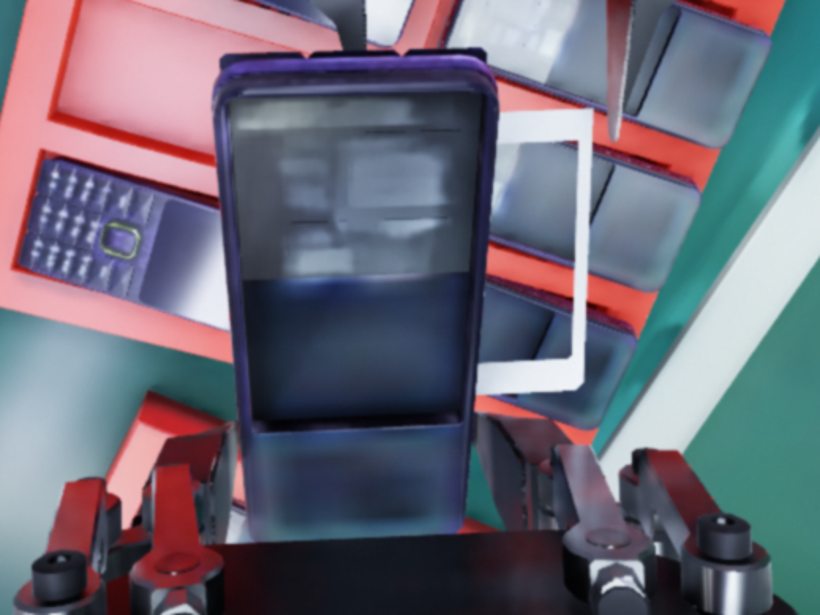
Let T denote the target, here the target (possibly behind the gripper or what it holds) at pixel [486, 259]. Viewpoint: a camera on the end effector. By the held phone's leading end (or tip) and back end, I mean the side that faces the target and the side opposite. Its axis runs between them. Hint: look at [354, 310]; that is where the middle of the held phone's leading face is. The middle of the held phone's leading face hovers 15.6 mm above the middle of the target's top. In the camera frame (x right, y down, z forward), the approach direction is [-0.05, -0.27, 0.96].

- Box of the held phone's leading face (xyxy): [212, 45, 493, 510]
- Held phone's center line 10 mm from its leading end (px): [357, 342]
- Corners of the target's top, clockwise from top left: [378, 116], [594, 107], [583, 389], [385, 400]
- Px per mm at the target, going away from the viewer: 3.8
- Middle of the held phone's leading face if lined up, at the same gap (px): [498, 289]
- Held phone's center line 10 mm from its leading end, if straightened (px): [356, 333]
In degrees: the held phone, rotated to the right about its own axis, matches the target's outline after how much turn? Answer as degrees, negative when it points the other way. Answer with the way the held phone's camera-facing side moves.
-1
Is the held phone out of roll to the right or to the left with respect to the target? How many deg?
1° right
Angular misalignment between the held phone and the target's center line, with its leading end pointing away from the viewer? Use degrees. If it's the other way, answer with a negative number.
-13
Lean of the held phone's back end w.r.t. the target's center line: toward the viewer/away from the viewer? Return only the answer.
Away
